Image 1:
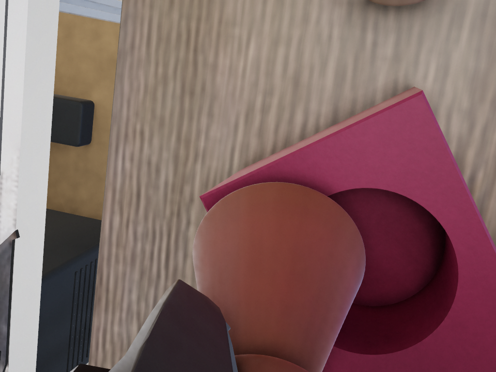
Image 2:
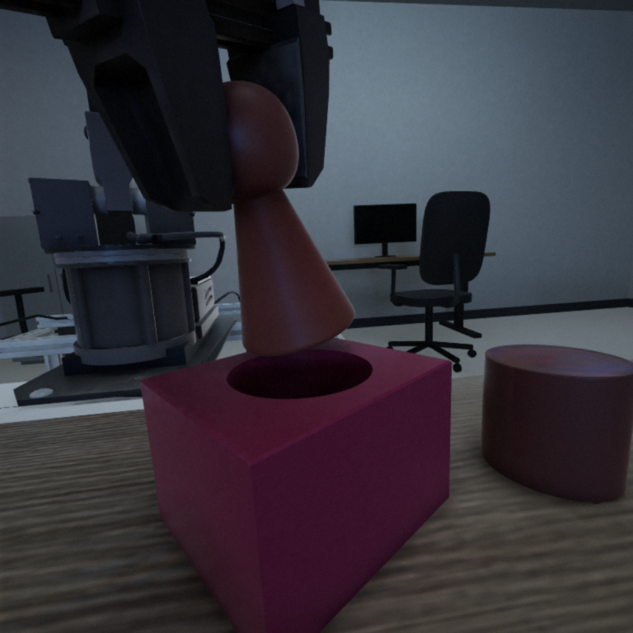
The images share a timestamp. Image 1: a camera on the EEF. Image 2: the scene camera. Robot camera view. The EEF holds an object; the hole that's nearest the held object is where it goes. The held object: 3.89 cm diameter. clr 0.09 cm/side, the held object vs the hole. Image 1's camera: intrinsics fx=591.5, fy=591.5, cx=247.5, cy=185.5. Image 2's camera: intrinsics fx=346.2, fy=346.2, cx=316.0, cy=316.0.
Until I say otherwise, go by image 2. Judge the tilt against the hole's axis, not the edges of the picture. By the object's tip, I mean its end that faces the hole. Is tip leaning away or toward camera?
away
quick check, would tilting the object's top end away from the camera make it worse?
no
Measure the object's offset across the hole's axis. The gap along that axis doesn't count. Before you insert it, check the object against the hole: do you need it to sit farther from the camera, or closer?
Closer
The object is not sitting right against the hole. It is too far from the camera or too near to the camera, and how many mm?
Too far from the camera, by 20.2 mm.
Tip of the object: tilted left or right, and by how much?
Right by 13°
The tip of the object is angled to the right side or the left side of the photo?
It is angled to the right side.
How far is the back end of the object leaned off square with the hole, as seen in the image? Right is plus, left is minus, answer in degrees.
-13°
